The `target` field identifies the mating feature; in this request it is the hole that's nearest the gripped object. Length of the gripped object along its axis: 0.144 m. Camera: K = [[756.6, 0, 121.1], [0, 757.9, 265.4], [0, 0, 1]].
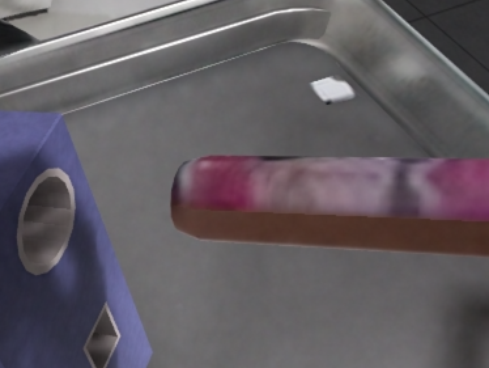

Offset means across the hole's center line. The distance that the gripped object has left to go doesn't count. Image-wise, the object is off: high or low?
High
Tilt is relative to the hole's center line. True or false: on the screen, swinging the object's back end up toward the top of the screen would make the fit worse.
True
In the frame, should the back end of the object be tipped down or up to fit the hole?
down
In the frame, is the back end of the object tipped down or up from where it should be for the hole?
up
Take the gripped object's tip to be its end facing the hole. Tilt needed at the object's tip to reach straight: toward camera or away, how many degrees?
Away, 2°
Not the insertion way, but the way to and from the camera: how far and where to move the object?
3.1 mm closer to the camera
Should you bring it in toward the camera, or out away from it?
In toward the camera
